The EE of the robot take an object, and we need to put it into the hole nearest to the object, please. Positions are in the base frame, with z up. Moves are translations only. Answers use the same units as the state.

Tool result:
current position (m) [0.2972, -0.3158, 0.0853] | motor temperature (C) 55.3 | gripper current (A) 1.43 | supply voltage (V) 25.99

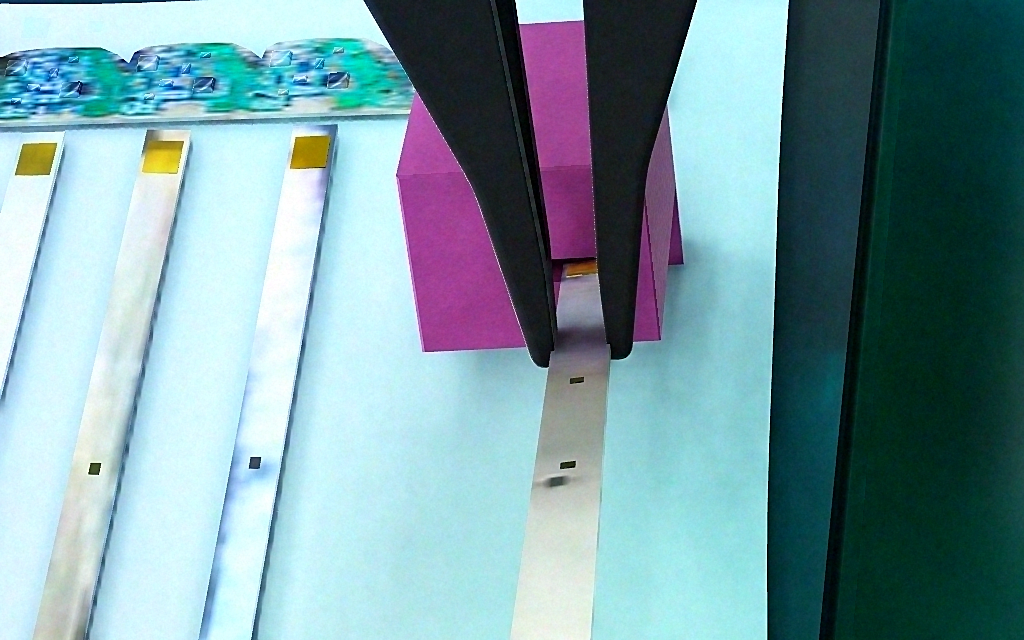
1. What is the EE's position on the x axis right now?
0.2972 m
